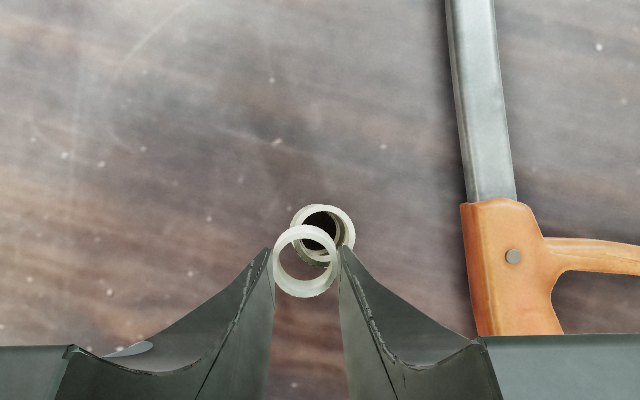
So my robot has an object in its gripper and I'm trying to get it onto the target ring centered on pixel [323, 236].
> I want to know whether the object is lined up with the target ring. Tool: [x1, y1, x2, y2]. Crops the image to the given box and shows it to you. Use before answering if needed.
[230, 160, 400, 330]
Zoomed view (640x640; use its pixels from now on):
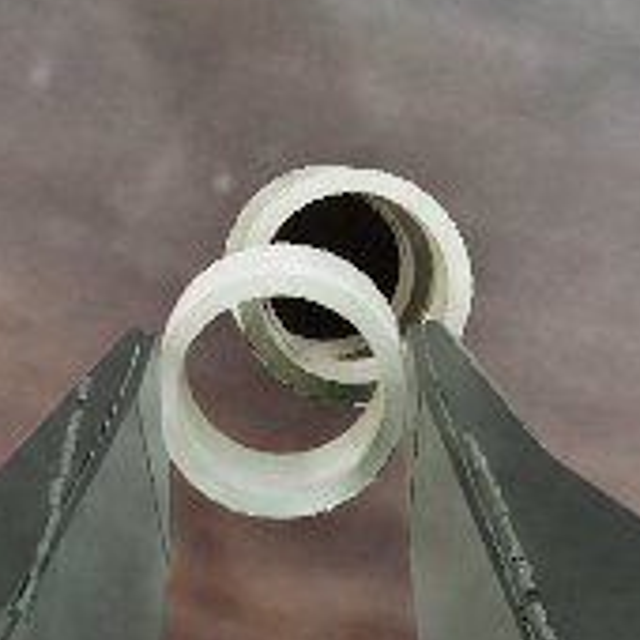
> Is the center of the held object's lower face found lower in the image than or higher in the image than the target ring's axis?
Lower
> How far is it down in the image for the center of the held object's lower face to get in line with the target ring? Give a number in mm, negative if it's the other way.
-6.3
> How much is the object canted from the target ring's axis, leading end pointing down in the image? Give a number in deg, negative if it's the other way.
-10
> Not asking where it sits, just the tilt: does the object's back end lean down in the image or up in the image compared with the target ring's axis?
Down
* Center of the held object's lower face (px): (282,360)
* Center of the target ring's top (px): (353,287)
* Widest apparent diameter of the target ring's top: 238 px
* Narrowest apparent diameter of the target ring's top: 233 px
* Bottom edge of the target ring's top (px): (353,406)
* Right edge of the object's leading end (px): (403,361)
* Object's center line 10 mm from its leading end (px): (280,395)
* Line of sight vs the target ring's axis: 4°
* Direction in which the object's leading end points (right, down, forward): [-0.01, -0.16, 0.99]
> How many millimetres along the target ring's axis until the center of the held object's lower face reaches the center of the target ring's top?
Can't tell exactly from nearly end-on: roughly 0 to 7 mm. A side view would help.
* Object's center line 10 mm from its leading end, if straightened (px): (281,374)
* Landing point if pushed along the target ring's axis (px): (282,357)
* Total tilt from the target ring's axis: 10°
